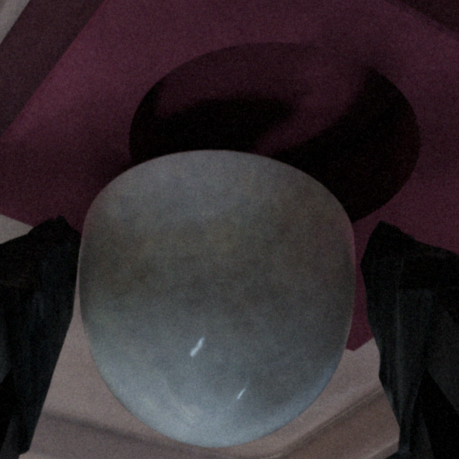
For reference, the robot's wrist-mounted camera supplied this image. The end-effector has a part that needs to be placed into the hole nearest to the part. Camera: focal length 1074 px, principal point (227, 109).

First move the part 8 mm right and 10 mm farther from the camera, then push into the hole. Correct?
Not yet. That move goes the wrong way. Tilt the part's tail end 2° farther from the camera, pivoting on its leading end. Shift the part 8 mm right and 10 mm closer to the camera. Then slide it straight in.
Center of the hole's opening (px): (272, 150)
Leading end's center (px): (217, 238)
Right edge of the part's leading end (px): (353, 240)
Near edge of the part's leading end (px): (216, 143)
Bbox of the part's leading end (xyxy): [83, 143, 352, 317]
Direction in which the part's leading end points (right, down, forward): [0.02, -0.69, 0.72]
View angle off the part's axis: 51°
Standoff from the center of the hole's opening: 8 mm
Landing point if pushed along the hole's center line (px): (218, 195)
